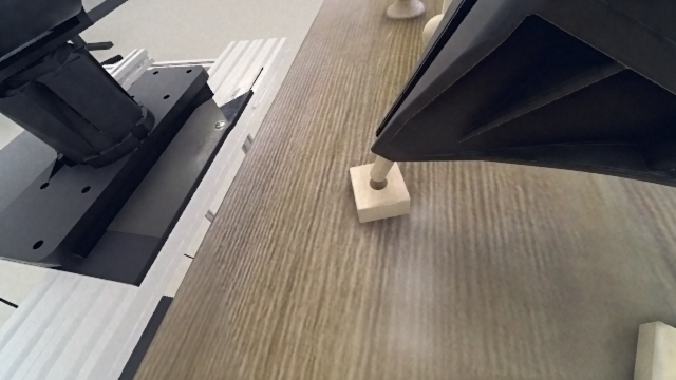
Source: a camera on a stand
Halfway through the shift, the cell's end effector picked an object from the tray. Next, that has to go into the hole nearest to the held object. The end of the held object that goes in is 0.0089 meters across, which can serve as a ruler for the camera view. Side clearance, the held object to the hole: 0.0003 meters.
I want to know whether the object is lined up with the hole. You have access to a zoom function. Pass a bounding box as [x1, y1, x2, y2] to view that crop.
[320, 120, 430, 230]
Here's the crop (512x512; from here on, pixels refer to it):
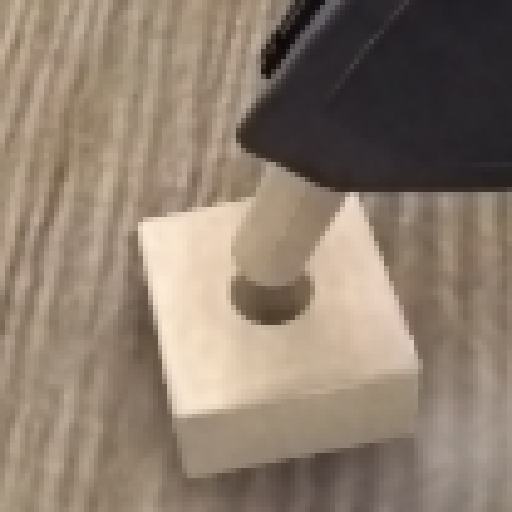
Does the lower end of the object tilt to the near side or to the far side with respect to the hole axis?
far side
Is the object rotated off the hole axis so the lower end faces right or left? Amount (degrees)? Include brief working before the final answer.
Lower end at (266, 256)
10 mm back along its center line: (293, 208)
If it were straight, that would be at (263, 201)
The difference has a component of 30.2 px right
At about 9.25 px/mm, that's 30.2 / 9.25 = 3.3 mm
Its upper end leans asin(3.3 / 10) = 19° that way, so its lower end points left
=> left, 19°
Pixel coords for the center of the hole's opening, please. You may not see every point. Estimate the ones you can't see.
(271, 289)
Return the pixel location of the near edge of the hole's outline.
(273, 322)
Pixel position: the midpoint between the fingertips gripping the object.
(303, 122)
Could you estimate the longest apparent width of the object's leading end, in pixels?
76 px
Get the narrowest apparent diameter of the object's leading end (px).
60 px
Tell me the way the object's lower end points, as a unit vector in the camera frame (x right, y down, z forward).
[-0.17, 0.49, 0.86]
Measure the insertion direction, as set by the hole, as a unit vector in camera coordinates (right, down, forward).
[0.16, 0.57, 0.81]
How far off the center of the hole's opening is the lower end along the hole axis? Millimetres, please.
6.1 mm
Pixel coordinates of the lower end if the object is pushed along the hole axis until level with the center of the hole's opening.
(268, 288)
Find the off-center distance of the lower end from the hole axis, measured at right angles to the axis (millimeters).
0.4 mm
